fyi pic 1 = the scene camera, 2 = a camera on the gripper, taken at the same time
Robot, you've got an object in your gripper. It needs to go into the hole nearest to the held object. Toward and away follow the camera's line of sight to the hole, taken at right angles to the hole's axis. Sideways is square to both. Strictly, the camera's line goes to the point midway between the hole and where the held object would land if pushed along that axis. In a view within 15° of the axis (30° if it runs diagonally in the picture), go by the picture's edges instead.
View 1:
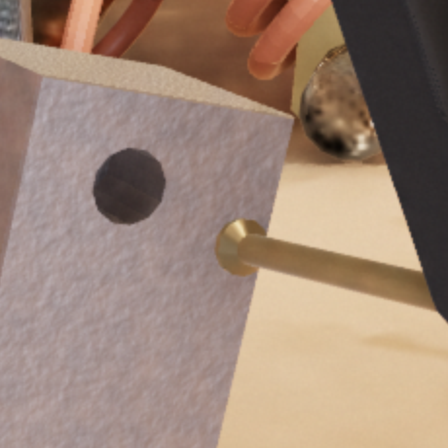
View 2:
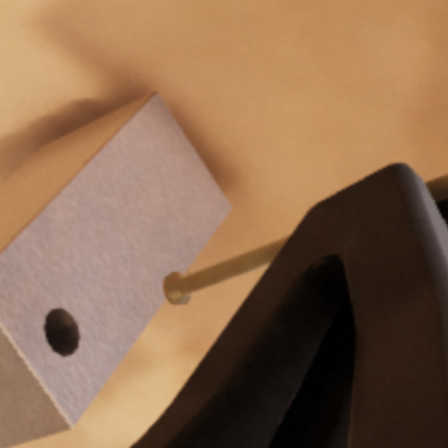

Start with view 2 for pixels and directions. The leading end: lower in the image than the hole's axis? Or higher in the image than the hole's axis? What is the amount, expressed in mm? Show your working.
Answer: Leading end at (173, 290), hole at (62, 332)
Gap along the axis ≈ 22.0 mm
Pushed straight in, it lands at (62, 330)
Its miss has a component of 1.2 px up in the image
Scale that way ≈ 6.89 px/mm
Offset = 1.2 / 6.89 = 0.2 mm
So: higher, 0.2 mm
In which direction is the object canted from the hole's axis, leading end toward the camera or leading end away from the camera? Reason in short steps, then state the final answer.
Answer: If it were straight, the object would be seen about 52° from end-on
It's seen about 44° from end-on
Its back end leans 52 - 44 = 8° toward the camera, so its leading end points away from the camera
So: away
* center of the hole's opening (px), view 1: (129, 186)
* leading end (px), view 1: (236, 245)
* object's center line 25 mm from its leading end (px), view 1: (419, 288)
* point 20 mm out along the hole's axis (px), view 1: (224, 237)
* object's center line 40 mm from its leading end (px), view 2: (398, 204)
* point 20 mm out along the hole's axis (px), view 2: (161, 295)
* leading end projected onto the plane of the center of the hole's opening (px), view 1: (129, 189)
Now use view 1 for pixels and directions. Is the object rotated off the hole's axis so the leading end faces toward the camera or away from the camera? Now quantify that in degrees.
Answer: toward, 1°
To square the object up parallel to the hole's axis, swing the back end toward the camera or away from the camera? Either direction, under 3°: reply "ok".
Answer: ok
